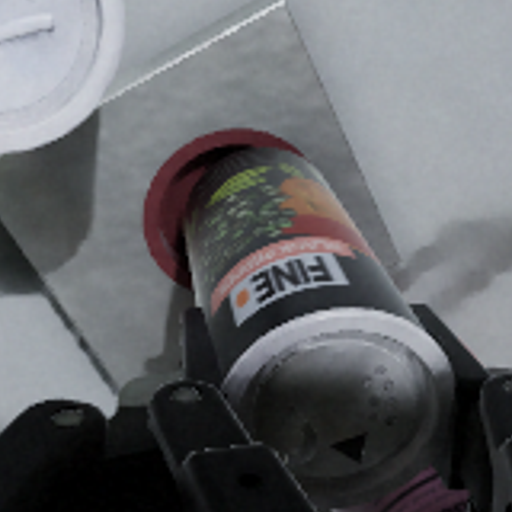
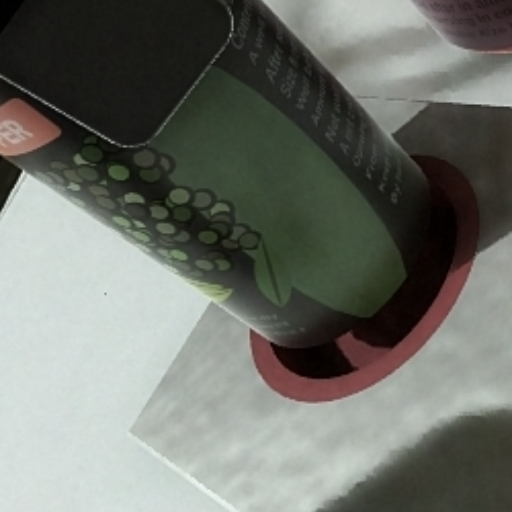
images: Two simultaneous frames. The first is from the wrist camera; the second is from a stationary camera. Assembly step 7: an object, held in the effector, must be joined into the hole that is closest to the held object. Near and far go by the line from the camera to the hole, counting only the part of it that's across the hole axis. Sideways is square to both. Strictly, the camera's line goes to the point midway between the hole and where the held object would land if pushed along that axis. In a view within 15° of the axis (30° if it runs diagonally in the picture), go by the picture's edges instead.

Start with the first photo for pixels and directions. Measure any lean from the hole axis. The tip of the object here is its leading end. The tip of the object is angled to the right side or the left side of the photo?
It is angled to the right side.
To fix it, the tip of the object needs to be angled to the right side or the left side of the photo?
It needs to be angled to the left side.
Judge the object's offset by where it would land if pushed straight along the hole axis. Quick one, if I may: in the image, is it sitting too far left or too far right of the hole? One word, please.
right
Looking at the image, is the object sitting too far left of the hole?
No
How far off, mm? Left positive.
-6.0 mm
